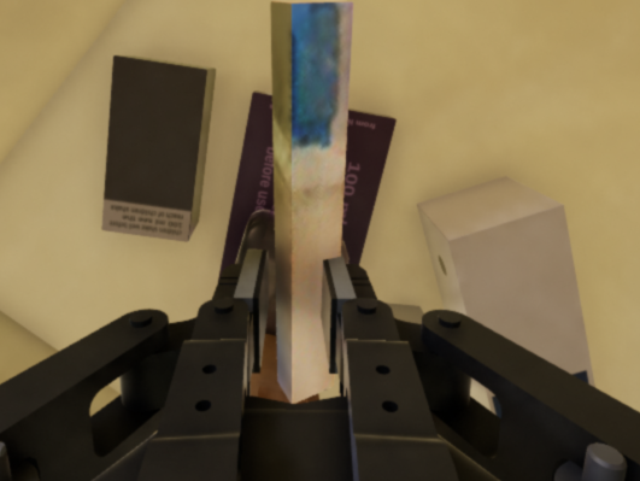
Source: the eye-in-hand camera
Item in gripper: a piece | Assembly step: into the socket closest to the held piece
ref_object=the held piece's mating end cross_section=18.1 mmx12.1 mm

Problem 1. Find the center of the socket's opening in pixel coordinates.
[283, 403]
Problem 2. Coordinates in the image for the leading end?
[305, 384]
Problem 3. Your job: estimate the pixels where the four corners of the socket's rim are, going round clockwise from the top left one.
[258, 385], [307, 396], [309, 422], [257, 411]
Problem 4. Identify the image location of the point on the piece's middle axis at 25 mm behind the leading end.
[306, 331]
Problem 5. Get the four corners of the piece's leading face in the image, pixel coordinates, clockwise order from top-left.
[276, 381], [318, 364], [334, 386], [291, 405]
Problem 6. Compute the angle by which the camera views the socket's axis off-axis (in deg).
51
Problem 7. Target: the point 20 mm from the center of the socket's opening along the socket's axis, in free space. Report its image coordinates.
[298, 356]
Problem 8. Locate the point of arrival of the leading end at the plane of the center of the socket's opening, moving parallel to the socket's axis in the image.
[301, 395]
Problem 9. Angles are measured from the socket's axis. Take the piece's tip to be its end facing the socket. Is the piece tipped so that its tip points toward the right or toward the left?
Its tip points toward the right.
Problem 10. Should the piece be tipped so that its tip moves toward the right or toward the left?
Its tip should move toward the left.
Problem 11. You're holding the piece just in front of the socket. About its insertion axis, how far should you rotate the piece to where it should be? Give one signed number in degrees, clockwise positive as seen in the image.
+27°
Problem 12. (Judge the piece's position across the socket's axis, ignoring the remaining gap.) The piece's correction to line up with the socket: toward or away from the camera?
Toward
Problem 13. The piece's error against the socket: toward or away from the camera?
Away
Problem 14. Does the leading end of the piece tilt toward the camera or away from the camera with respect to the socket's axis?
away
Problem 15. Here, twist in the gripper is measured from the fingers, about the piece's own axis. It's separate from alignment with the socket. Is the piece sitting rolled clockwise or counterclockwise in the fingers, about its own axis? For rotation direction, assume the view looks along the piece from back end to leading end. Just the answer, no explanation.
counterclockwise
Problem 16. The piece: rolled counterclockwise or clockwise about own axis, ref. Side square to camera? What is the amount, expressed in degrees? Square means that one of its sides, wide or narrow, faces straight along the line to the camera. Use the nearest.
30 degrees counterclockwise
